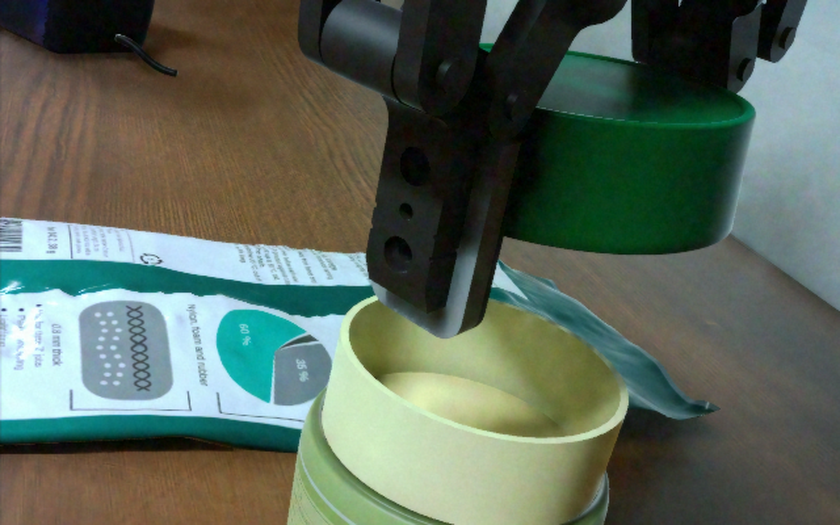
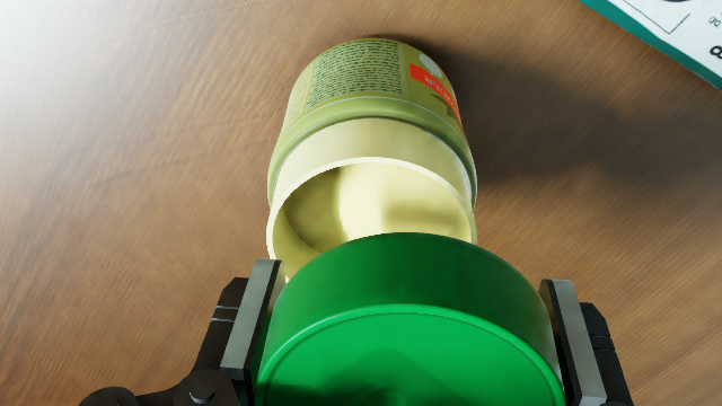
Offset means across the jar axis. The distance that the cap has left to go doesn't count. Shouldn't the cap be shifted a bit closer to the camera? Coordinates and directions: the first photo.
Yes

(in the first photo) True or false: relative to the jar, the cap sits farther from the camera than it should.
True

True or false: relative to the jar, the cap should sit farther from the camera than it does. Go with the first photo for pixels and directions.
False

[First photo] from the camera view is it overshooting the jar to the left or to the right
to the right

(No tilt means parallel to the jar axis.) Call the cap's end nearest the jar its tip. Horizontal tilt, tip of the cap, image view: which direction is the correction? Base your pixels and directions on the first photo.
Left

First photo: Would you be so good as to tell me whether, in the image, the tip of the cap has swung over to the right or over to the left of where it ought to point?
It has swung 6° over to the right.
